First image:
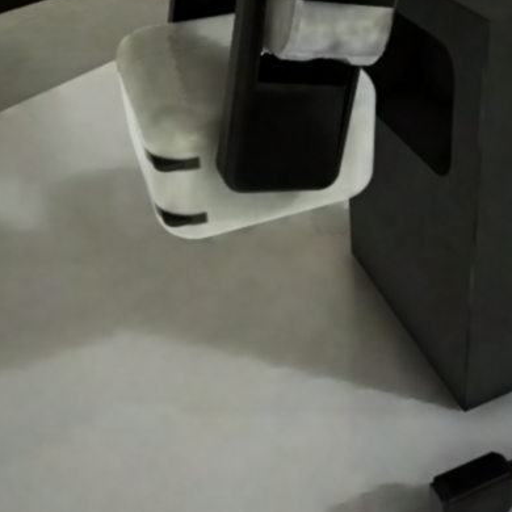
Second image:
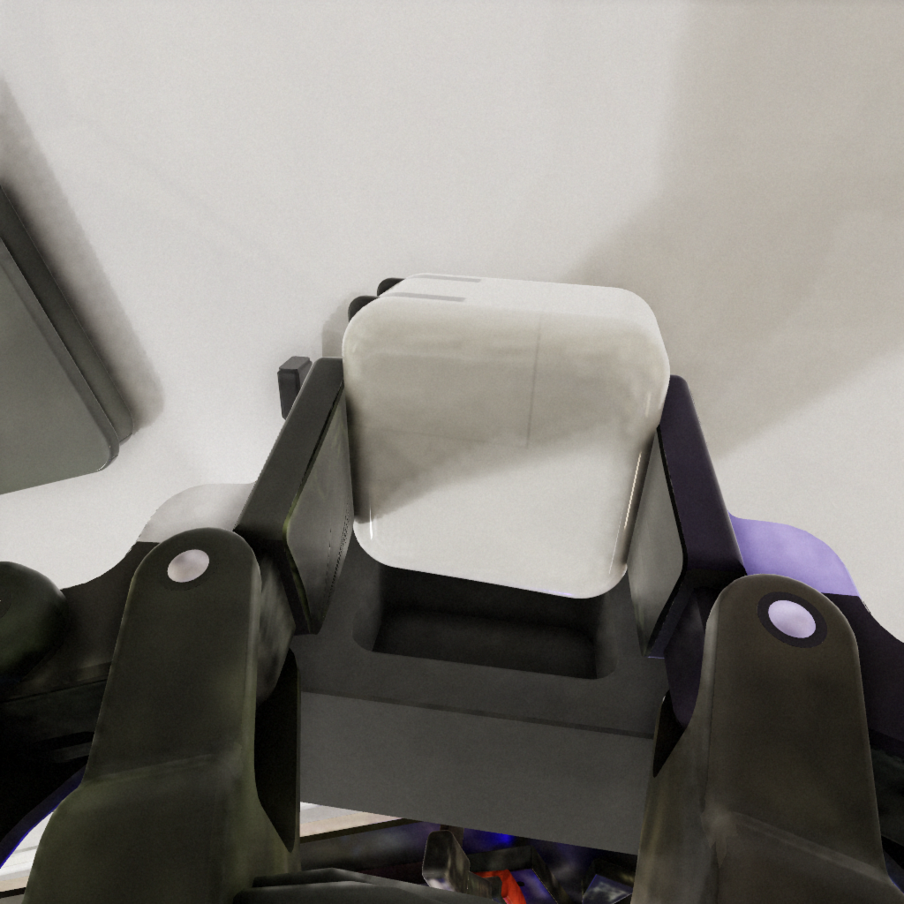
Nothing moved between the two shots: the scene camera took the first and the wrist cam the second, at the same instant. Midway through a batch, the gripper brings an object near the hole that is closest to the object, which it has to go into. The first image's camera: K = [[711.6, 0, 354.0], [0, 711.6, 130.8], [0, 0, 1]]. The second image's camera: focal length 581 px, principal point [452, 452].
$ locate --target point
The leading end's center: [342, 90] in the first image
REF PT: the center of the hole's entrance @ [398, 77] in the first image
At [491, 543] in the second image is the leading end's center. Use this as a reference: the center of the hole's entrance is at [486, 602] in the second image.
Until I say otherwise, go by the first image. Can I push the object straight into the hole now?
Not yet. Roll the object 5 degrees anticlockwise, as seen from its rear end. Then guide it straight in.
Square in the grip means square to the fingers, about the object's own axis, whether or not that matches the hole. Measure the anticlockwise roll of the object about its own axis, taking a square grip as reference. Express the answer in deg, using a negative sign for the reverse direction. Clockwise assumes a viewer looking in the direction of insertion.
-7
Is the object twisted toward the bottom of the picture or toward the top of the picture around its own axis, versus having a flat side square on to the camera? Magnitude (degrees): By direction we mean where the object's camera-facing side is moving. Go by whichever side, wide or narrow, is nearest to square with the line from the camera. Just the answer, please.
33 degrees down
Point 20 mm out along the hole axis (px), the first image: [317, 96]
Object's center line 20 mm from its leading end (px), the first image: [256, 109]
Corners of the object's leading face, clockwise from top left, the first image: [310, 5], [382, 82], [378, 184], [312, 97]
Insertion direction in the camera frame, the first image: [0.91, -0.23, 0.34]
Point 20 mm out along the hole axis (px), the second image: [493, 515]
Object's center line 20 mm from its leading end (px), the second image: [499, 446]
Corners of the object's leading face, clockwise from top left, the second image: [408, 492], [600, 521], [600, 610], [367, 569]
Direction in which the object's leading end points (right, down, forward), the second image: [-0.03, 0.88, 0.48]
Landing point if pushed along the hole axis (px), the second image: [487, 601]
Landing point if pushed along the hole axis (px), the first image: [398, 78]
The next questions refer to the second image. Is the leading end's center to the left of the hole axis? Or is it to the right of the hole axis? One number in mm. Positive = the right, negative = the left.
0.1
